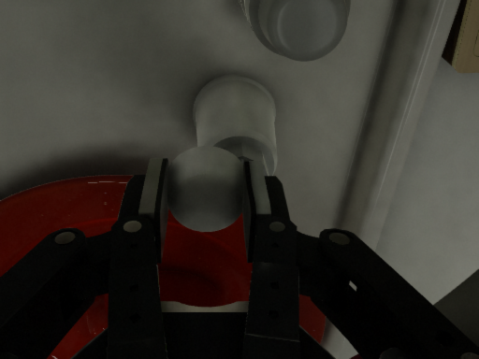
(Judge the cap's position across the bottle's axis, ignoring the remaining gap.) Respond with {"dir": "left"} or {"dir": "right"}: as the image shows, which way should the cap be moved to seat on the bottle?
{"dir": "right"}
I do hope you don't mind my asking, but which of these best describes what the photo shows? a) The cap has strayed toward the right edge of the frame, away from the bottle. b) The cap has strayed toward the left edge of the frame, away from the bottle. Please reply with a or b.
b
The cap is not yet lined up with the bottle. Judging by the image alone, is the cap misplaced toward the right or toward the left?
Toward the left
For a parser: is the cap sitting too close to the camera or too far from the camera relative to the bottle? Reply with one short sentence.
It is too close to the camera.
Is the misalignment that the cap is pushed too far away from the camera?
No
